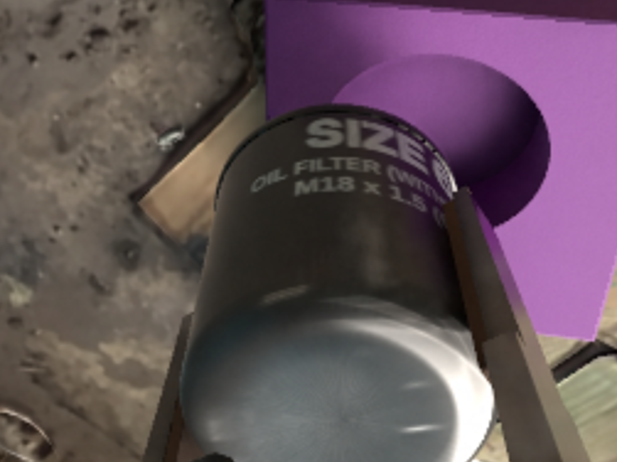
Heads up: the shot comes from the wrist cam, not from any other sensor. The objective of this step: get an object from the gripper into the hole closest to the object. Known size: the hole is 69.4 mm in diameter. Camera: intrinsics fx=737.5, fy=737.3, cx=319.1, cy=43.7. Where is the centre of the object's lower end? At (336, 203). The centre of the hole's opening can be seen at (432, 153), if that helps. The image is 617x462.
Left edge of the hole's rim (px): (319, 140)
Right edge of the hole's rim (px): (548, 166)
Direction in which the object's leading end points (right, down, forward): [0.01, -0.43, 0.90]
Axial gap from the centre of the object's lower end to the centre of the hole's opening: 24.2 mm
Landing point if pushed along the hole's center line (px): (345, 152)

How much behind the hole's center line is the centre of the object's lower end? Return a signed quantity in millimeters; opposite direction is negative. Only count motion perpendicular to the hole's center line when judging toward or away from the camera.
3.3

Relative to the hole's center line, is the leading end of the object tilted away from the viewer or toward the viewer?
Away

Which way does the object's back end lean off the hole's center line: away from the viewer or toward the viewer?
Toward

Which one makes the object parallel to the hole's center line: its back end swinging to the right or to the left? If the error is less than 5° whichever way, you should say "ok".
Left

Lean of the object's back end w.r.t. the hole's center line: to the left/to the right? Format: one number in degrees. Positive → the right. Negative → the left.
8
